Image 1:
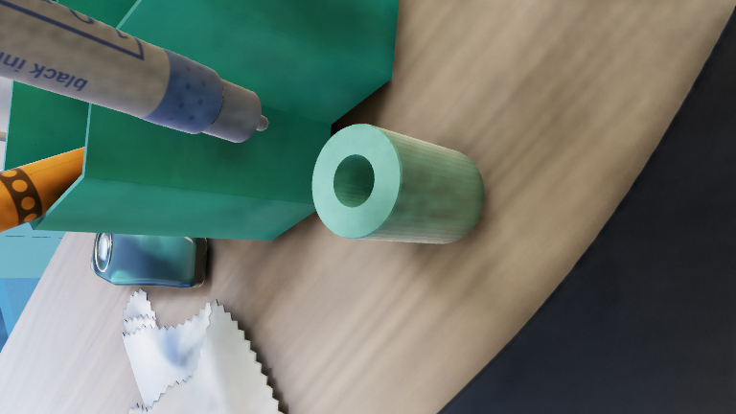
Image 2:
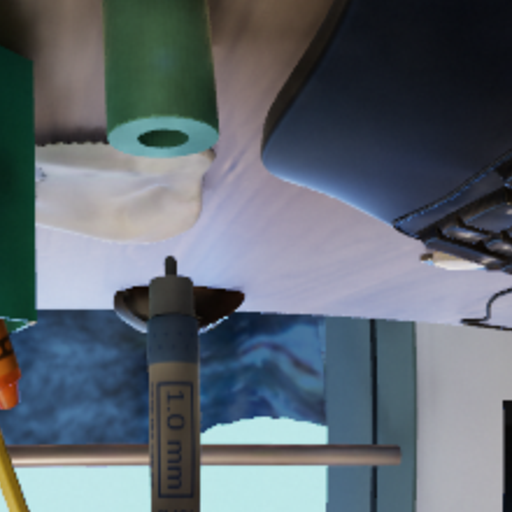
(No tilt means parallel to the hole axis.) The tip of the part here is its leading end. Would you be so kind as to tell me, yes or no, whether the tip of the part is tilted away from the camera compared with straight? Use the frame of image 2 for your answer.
Yes
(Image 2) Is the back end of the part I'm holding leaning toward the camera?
Yes.
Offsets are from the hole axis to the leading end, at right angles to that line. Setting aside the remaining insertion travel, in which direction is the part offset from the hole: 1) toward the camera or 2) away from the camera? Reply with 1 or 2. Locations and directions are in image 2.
1
